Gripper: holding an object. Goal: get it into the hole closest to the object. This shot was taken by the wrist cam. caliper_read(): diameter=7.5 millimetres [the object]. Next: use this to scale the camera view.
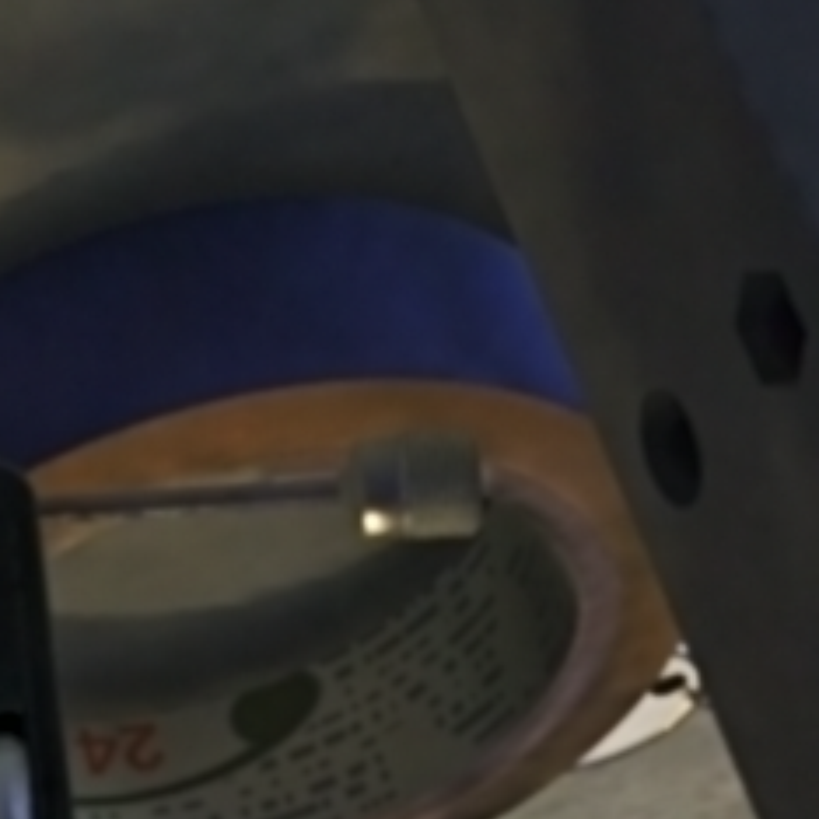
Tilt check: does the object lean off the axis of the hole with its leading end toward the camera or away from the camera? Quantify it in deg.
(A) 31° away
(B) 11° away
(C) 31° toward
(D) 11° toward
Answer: D
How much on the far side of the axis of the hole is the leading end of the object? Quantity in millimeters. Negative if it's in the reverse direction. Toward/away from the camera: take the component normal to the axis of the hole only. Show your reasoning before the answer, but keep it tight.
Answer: Leading end at (473, 481), hole at (670, 448)
Gap along the axis ≈ 12.1 mm
Pushed straight in, it lands at (634, 449)
Its miss has a component of 35.0 px away from the camera
Scale that way ≈ 6.6 px/mm
Offset = 35.0 / 6.6 = 5.3 mm
Final answer: +5.3
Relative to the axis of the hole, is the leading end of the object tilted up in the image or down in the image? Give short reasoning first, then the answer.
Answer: Leading end at (473, 481)
30 mm back along its center line: (46, 509)
If it were straight, that would be at (60, 563)
The difference has a component of 56.3 px up in the image
At about 14.41 px/mm, that's 56.3 / 14.41 = 3.9 mm
Its tail end leans asin(3.9 / 30) = 7° that way, so its leading end points down in the image
Final answer: Down
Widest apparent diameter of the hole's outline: 124 px
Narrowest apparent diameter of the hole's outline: 58 px
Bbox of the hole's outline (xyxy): [639, 387, 703, 509]
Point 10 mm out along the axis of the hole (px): (532, 475)
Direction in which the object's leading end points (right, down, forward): [0.99, -0.08, -0.09]
